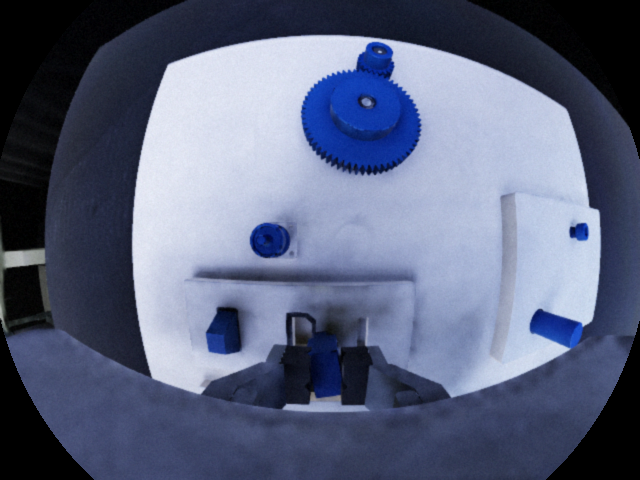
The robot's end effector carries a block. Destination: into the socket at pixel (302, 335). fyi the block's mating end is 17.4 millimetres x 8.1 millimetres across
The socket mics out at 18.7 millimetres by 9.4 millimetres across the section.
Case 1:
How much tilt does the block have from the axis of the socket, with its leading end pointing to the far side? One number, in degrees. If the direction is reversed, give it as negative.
1.3
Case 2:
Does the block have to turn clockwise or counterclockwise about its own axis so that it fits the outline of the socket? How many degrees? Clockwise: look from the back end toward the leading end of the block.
Clockwise, 10.5°
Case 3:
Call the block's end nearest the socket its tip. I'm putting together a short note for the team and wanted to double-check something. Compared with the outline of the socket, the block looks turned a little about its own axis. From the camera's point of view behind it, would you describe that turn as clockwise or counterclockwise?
Counterclockwise
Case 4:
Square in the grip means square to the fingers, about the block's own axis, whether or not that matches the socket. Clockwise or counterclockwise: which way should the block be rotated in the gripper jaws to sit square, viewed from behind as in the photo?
Clockwise
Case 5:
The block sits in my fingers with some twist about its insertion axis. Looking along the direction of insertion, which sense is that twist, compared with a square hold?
Counterclockwise
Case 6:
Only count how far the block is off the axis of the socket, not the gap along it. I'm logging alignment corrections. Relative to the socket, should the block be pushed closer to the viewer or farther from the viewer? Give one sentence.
It should be pushed closer to the viewer.
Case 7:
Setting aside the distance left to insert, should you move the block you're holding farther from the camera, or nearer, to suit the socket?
Nearer
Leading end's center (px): [326, 347]
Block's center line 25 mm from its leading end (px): [326, 375]
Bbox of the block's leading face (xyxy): [314, 330, 336, 363]
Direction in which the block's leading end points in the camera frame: [0.03, 0.03, 1.00]
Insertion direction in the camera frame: [0.02, 0.01, 1.00]
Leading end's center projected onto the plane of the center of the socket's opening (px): [326, 345]
